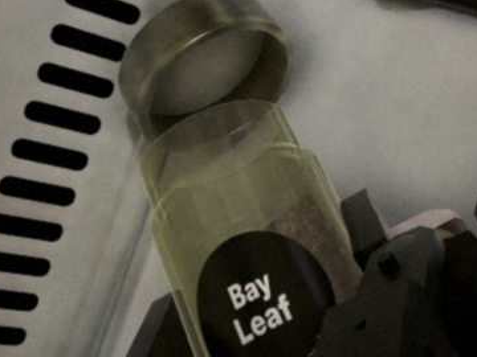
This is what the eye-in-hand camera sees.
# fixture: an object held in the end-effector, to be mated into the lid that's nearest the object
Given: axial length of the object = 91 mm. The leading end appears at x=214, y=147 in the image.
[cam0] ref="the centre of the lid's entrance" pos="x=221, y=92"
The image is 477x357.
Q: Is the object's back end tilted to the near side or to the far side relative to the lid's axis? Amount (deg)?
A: 4 degrees to the far side

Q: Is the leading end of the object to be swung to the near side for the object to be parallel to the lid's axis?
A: no

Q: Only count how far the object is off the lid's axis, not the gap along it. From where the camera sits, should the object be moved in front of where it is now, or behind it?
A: in front

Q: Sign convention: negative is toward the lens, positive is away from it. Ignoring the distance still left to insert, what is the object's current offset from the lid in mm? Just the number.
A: 4.2

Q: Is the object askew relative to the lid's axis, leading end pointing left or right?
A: right

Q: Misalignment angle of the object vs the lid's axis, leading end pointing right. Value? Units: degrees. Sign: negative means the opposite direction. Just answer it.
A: 8

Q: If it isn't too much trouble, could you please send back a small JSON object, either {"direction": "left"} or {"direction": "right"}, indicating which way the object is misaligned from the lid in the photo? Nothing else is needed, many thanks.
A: {"direction": "left"}

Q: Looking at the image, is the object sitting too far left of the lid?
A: Yes
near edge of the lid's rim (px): x=194, y=49
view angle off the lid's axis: 54 degrees
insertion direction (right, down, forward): [-0.52, -0.67, 0.53]
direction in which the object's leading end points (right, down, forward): [-0.41, -0.78, 0.48]
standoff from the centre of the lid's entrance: 9.6 mm
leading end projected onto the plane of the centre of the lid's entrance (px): x=196, y=121
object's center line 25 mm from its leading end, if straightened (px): x=266, y=226
